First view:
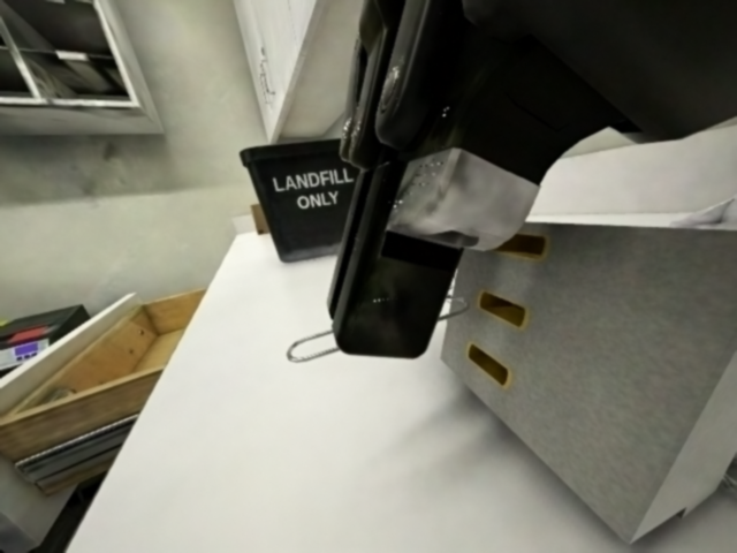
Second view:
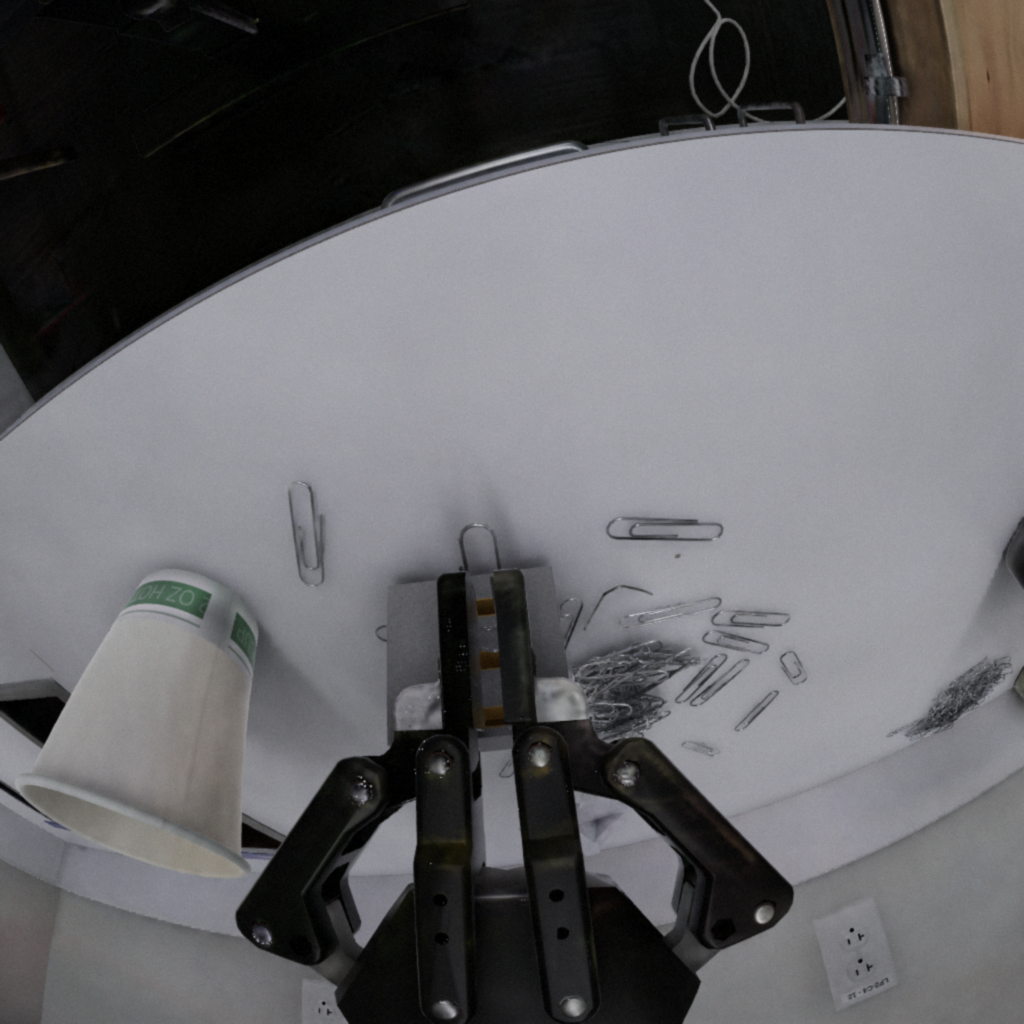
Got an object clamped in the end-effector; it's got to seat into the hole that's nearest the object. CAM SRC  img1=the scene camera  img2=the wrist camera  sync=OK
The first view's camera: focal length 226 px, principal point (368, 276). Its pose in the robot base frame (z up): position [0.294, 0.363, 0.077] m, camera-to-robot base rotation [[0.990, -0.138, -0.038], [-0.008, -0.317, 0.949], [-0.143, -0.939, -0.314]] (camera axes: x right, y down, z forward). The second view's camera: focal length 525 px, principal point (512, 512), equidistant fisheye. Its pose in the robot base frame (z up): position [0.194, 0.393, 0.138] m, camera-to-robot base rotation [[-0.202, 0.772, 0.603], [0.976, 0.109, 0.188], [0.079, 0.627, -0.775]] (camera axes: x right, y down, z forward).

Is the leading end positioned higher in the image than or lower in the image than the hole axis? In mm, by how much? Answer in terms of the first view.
higher, 2.7 mm

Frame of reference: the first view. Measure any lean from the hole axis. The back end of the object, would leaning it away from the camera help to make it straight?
No

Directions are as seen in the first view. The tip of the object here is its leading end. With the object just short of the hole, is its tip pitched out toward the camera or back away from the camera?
Out toward the camera

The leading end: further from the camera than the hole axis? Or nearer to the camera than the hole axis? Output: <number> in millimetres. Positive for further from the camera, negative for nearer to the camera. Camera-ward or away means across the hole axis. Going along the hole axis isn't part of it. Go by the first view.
-0.5

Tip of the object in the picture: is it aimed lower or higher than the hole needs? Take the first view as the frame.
higher

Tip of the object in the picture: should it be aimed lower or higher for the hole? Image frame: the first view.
lower
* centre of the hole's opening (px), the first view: (500, 307)
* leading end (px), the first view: (465, 299)
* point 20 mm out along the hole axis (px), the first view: (444, 310)
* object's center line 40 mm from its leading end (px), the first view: (325, 343)
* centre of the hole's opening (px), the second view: (497, 658)
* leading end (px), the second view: (496, 651)
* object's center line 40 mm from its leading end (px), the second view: (477, 552)
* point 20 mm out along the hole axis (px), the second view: (490, 634)
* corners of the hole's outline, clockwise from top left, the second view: (473, 653), (520, 647), (522, 664), (474, 670)
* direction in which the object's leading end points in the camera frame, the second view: [0.09, 0.78, 0.62]
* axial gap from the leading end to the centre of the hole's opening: 12.9 mm
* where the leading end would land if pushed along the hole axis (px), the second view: (500, 666)
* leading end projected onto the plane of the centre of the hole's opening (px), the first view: (500, 298)
